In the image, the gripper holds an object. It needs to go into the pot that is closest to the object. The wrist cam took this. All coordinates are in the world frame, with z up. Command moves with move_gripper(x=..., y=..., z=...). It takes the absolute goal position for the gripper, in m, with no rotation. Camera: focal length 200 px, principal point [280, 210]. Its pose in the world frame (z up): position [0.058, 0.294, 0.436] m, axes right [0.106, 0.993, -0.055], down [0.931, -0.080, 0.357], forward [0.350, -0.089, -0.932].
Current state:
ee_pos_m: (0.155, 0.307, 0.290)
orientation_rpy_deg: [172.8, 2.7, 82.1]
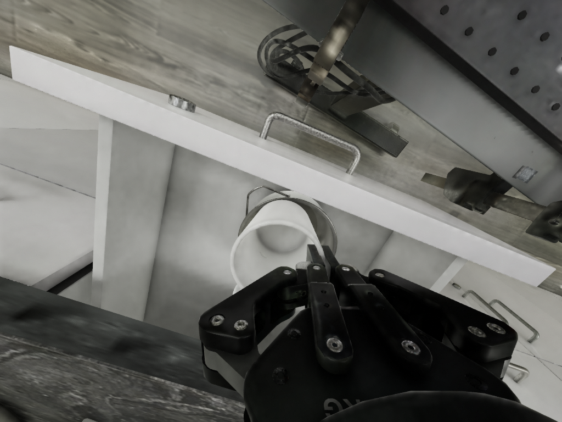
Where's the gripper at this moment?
(0.155, 0.307, 0.290)
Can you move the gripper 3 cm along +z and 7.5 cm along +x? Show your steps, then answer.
Now at (0.155, 0.307, 0.290)
Move by (0.075, 0.000, 0.030)
x: 0.155 + 0.075 = 0.230
y: 0.307 + 0.000 = 0.307
z: 0.290 + 0.030 = 0.320
Answer: move_gripper(x=0.230, y=0.307, z=0.320)
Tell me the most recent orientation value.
[172.8, 2.7, 82.1]
